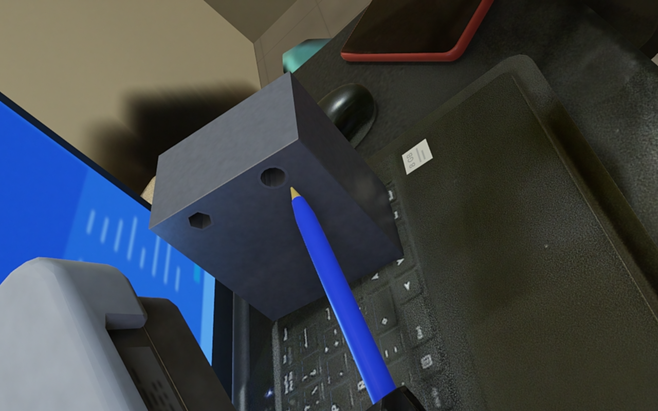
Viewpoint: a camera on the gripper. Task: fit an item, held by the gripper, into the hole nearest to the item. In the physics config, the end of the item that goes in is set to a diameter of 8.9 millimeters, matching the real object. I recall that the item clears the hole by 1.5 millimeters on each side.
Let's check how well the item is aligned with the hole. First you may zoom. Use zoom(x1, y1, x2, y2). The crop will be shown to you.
zoom(230, 120, 330, 220)
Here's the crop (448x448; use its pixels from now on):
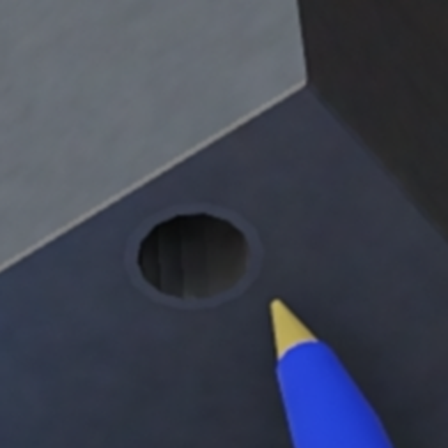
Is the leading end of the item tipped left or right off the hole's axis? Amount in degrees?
left, 11.3°
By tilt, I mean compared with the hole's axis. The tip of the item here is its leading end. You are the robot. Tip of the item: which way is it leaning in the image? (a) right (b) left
b
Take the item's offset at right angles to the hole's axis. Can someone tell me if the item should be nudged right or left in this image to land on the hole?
It should be nudged left.
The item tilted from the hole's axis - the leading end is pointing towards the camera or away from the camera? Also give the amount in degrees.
away, 3.7°
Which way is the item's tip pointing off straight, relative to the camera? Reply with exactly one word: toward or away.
away
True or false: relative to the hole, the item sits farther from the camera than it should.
False
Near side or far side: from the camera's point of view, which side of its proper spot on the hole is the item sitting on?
Near side
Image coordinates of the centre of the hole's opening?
(194, 256)
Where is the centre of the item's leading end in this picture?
(276, 304)
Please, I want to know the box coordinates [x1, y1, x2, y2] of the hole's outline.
[137, 213, 250, 299]
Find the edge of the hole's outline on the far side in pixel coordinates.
(198, 299)
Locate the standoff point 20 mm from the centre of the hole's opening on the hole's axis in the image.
(203, 389)
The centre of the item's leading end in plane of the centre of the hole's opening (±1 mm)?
no
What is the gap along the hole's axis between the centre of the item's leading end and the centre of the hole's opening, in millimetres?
10 mm
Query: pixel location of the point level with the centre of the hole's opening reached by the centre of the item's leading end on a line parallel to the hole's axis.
(269, 238)
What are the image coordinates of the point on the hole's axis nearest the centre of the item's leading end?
(198, 323)
